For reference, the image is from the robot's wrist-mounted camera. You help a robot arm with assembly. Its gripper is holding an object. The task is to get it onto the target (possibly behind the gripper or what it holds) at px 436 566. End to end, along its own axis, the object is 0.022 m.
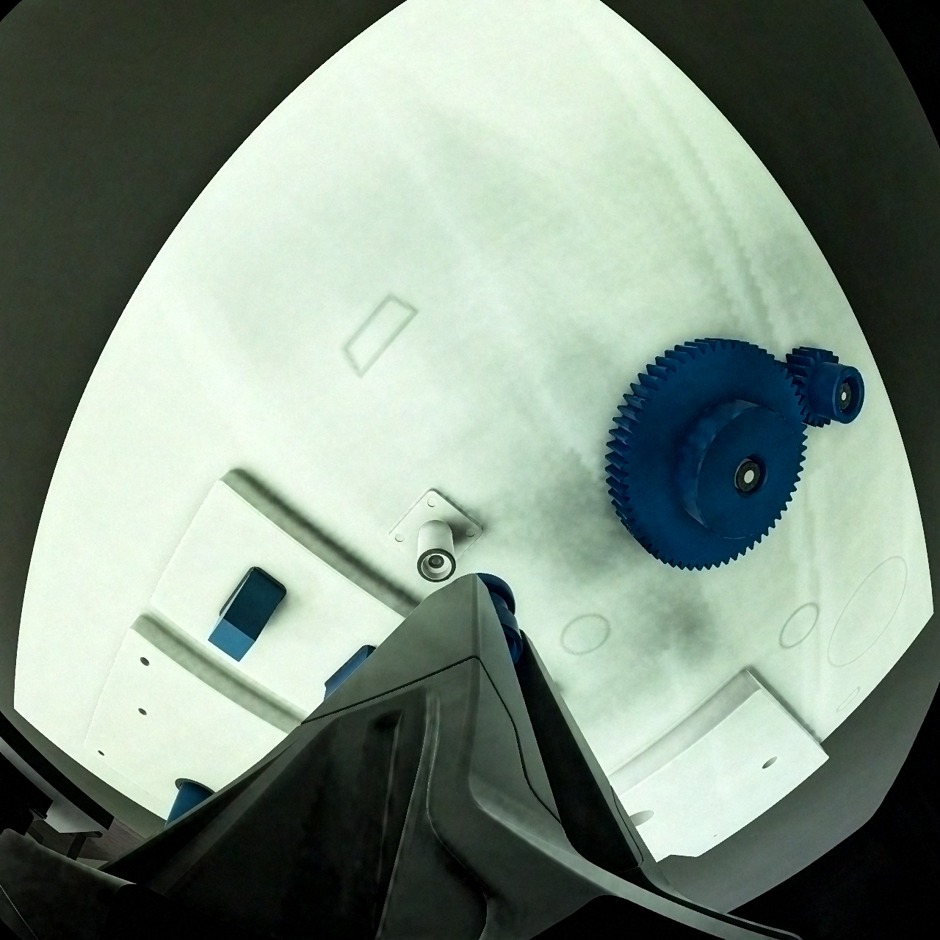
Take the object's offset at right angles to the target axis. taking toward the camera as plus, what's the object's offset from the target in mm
-3.8 mm
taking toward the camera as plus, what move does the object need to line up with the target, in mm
+3.8 mm
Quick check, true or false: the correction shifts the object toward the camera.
True
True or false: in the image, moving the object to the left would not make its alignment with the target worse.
True
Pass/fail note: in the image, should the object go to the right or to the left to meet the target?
To the left
